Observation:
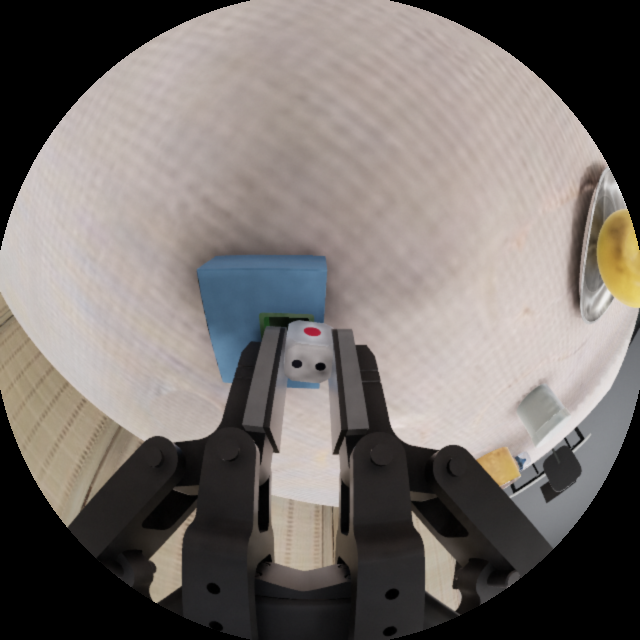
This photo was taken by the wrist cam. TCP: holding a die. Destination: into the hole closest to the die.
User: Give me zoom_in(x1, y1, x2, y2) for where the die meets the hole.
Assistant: zoom_in(220, 250, 400, 430)
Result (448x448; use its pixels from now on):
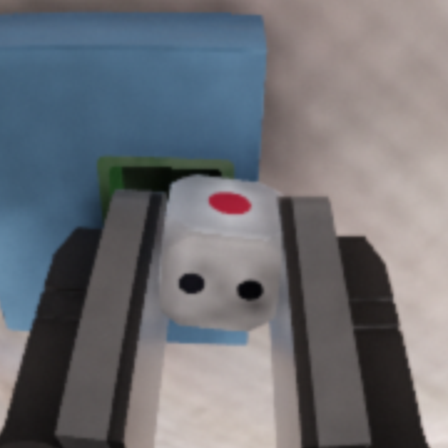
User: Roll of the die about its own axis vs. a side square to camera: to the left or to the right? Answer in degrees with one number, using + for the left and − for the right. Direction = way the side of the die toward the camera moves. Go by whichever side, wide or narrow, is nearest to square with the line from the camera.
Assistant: -7
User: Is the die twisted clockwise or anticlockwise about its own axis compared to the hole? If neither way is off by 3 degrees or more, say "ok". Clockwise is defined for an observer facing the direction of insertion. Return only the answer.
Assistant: clockwise
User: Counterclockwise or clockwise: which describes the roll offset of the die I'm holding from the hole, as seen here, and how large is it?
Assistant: Clockwise, 7°.
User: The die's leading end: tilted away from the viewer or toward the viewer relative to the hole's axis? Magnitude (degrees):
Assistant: away, 3 degrees
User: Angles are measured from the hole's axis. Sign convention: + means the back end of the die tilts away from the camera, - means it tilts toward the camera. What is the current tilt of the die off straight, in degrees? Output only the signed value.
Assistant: -3
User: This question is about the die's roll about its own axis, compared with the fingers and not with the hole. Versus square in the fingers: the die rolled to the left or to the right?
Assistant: right
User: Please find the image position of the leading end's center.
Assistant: (221, 223)
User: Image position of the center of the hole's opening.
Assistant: (166, 215)
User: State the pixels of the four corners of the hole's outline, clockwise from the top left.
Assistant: (108, 165), (223, 169), (220, 260), (117, 256)
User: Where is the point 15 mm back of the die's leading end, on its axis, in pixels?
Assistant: (220, 285)
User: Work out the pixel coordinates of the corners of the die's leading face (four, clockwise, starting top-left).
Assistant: (173, 169), (284, 183), (265, 271), (164, 259)
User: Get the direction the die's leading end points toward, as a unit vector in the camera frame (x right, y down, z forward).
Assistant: [-0.03, -0.46, 0.89]
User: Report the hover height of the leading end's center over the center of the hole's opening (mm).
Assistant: 1.6 mm
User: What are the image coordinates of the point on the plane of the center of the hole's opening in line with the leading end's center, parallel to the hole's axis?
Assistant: (222, 217)
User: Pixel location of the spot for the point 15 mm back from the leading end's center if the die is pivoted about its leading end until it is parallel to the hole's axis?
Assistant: (218, 290)
